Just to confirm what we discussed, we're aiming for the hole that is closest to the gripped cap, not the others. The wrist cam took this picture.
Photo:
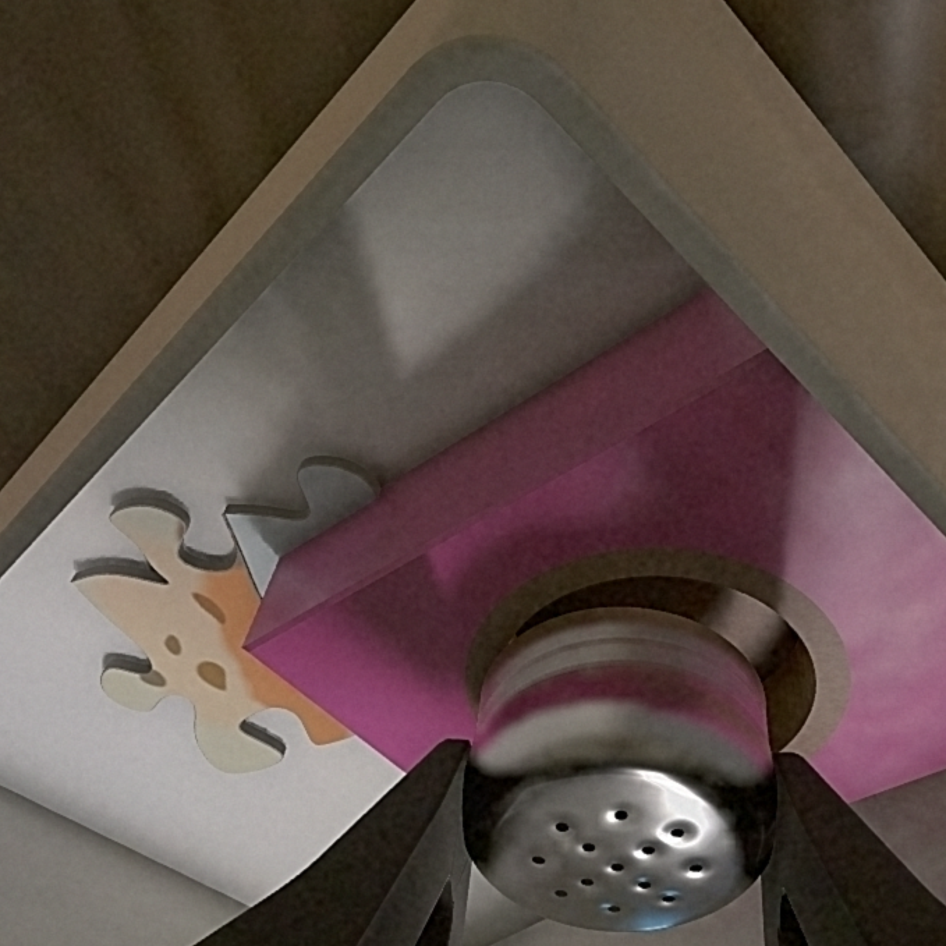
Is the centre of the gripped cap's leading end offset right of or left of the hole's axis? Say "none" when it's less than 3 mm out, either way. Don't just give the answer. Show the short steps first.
Leading end at [622, 712], hole at [656, 693]
Gap along the axis ≈ 1.5 mm
Pushed straight in, it lands at [623, 702]
Its miss has a component of 33.0 px left
Scale that way ≈ 8.49 px/mm
Offset = 33.0 / 8.49 = 3.9 mm
Answer: left
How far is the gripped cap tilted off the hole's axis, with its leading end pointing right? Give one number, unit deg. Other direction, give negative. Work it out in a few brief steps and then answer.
Leading end at [622, 712]
20 mm back along its center line: [618, 857]
If it were straight, that would be at [617, 861]
The difference has a component of 0.9 px right
At about 9.74 px/mm, that's 0.9 / 9.74 = 0.1 mm
Its back end leans asin(0.1 / 20) = 0° that way
Answer: 0
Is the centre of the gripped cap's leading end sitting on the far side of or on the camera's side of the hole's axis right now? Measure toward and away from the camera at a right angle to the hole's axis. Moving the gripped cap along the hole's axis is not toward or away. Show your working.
Leading end at [622, 712], hole at [656, 693]
Gap along the axis ≈ 1.5 mm
Pushed straight in, it lands at [623, 702]
Its miss has a component of 10.3 px away from the camera
Scale that way ≈ 5.66 px/mm
Offset = 10.3 / 5.66 = 1.8 mm
Answer: far side
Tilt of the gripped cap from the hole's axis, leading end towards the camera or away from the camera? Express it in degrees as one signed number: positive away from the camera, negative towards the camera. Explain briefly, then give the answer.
If it were straight, the gripped cap would be seen about 50° from end-on
It's seen about 47° from end-on
Its back end leans 50 - 47 = 3° towards the camera, so its leading end points away from the camera
Answer: 3
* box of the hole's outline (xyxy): [498, 576, 816, 789]
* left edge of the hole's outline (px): [498, 689]
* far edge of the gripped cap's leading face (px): [622, 802]
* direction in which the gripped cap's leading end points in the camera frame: [0.03, -0.62, 0.78]
